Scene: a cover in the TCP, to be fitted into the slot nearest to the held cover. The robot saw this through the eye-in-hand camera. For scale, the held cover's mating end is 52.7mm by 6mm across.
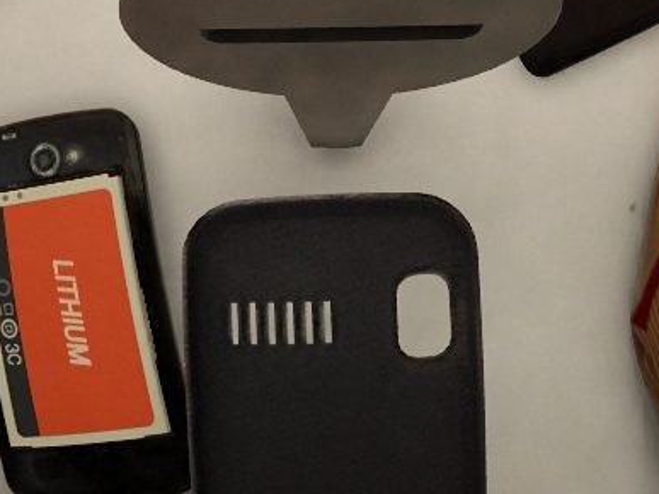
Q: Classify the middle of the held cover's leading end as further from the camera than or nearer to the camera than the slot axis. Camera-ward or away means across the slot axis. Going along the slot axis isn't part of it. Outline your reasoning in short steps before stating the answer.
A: Leading end at (327, 194), slot at (341, 34)
Gap along the axis ≈ 30.4 mm
Pushed straight in, it lands at (324, 39)
Its miss has a component of 4.3 px further from the camera
Scale that way ≈ 1.93 px/mm
Offset = 4.3 / 1.93 = 2.2 mm
Answer: further
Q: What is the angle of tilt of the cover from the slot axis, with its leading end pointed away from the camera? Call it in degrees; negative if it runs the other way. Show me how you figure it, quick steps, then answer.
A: Leading end at (327, 194)
50 mm back along its center line: (337, 460)
If it were straight, that would be at (331, 466)
The difference has a component of 5.3 px further from the camera
At about 1.27 px/mm, that's 5.3 / 1.27 = 4.2 mm
Its rear end leans asin(4.2 / 50) = 5° that way, so its leading end points nearer to the camera
Answer: -5
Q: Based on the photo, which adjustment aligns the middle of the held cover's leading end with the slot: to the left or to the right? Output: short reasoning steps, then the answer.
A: Leading end at (327, 194), slot at (341, 34)
Gap along the axis ≈ 30.4 mm
Pushed straight in, it lands at (324, 39)
Its miss has a component of 17.1 px to the left
Scale that way ≈ 5.17 px/mm
Offset = 17.1 / 5.17 = 3.3 mm
Answer: right
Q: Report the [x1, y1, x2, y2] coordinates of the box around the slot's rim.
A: [200, 24, 480, 43]
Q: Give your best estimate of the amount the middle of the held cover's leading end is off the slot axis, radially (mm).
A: 4.0
